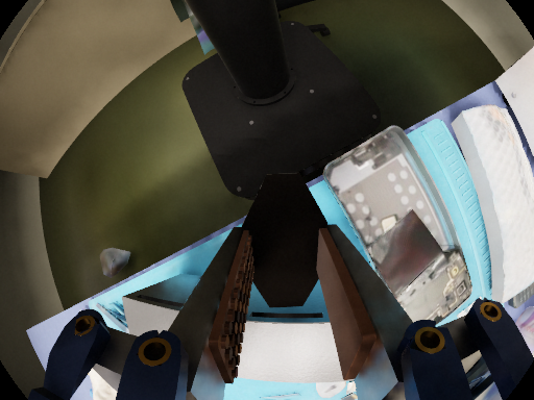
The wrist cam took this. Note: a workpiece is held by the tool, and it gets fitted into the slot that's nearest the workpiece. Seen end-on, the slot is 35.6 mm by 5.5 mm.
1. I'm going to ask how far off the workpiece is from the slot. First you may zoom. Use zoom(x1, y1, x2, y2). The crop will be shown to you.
zoom(130, 150, 380, 400)
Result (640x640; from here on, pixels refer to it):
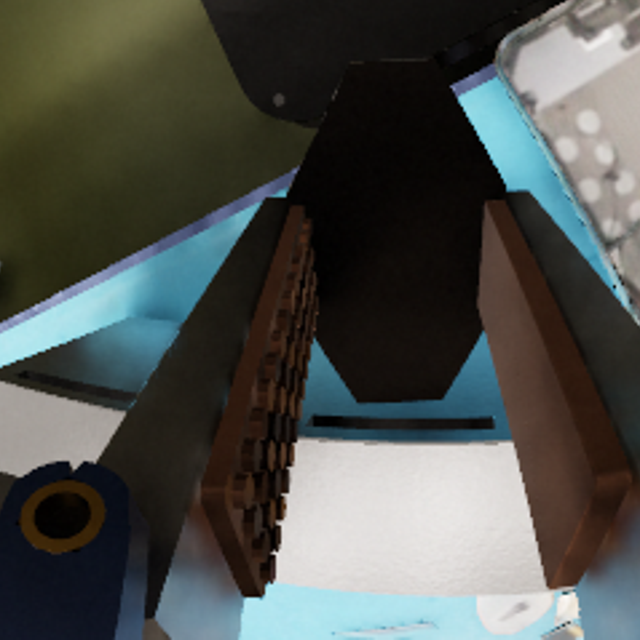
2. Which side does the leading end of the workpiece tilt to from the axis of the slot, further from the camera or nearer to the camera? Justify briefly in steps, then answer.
If it were straight, the workpiece would be seen about 67° from end-on
It's seen about 45° from end-on
Its back end leans 67 - 45 = 22° nearer to the camera, so its leading end points further from the camera
So: further
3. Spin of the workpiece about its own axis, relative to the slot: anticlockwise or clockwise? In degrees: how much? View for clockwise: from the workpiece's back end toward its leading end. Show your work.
Across its leading end, its midline runs from [354, 401] to [445, 396]
Matched to the slot, that would run from [355, 396] to [445, 401]
So it's rolled about 9° anticlockwise
So: anticlockwise, 9°
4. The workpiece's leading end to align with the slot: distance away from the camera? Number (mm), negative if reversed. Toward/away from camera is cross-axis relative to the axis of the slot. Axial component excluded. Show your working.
Leading end at [400, 399], slot at [399, 424]
Gap along the axis ≈ 4.5 mm
Pushed straight in, it lands at [400, 419]
Its miss has a component of 4.1 px further from the camera
Scale that way ≈ 2.17 px/mm
Offset = 4.1 / 2.17 = 1.9 mm
So: -1.9
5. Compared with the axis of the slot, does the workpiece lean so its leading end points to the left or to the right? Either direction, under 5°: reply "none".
none
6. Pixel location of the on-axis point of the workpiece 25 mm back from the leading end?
[399, 293]
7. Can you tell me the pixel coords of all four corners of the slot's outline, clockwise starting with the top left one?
[312, 414], [493, 416], [495, 429], [305, 425]
